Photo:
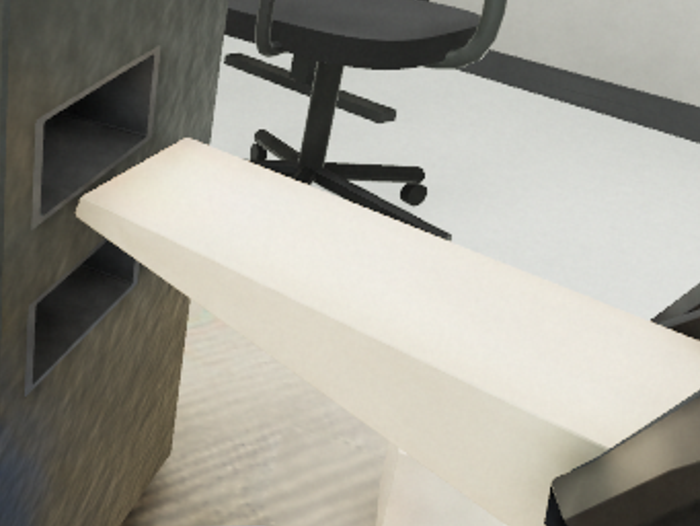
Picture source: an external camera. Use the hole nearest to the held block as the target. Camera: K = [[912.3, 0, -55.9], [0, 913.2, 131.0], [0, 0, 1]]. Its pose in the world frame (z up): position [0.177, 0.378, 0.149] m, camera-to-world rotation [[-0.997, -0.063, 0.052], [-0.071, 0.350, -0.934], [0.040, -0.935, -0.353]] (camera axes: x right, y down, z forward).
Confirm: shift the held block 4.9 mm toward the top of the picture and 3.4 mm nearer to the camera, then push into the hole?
Not yet. Swing the held block's back end 11 degrees toward the top of the picture and 3 degrees further from the camera, pivoting on its leading end. Then make that move, and guide it straight in.

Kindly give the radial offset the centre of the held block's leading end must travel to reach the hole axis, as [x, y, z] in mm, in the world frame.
[0.7, 1.0, 5.9]

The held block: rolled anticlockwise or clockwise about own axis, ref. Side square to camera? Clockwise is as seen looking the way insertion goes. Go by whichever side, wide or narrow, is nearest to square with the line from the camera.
Anticlockwise

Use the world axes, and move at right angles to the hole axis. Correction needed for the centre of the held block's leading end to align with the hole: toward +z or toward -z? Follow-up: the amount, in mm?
+z, 5.9 mm

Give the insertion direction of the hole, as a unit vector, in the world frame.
[0.84, -0.54, 0.00]
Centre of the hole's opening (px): [101, 129]
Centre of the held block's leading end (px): [131, 172]
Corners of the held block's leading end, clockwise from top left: [76, 191], [184, 134], [178, 155], [71, 215]
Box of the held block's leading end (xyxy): [71, 134, 184, 215]
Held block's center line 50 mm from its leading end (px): [477, 357]
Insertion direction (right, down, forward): [-0.80, -0.24, 0.55]
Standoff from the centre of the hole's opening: 5.1 mm
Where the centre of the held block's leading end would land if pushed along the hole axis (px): [101, 163]
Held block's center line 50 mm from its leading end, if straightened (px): [510, 282]
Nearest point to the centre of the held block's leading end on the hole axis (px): [132, 138]
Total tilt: 11 degrees
